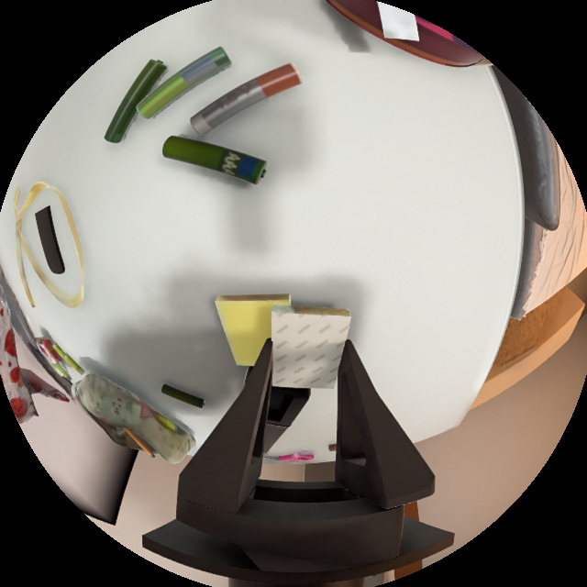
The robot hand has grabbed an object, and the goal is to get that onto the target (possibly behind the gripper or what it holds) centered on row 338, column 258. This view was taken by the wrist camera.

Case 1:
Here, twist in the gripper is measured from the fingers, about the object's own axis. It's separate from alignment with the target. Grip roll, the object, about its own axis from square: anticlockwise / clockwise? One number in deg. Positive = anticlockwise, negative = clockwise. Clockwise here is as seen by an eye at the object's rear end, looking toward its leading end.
+0.5

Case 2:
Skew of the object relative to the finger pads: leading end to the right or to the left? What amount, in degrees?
0.2° right

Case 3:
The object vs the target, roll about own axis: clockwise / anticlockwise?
Clockwise

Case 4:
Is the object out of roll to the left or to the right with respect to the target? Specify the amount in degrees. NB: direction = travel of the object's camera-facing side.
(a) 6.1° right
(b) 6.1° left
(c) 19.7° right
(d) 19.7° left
a

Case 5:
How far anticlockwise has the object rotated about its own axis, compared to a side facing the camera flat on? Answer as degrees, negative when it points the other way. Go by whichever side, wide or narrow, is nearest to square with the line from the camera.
-6.4

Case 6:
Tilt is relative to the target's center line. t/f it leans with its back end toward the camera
true

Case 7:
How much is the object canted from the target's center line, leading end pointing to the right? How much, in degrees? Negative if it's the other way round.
-0.1

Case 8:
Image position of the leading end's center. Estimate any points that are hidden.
[307, 347]

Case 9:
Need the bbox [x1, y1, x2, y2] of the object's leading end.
[273, 304, 348, 379]

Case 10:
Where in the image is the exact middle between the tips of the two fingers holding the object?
[307, 343]

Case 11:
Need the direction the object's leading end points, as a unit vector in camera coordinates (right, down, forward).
[0.03, -0.41, 0.91]

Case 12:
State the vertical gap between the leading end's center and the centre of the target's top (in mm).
3.7

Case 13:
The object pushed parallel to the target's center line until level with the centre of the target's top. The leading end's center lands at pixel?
[307, 342]

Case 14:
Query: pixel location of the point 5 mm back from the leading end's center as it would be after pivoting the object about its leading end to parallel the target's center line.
[306, 354]

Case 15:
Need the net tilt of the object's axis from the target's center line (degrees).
8.0
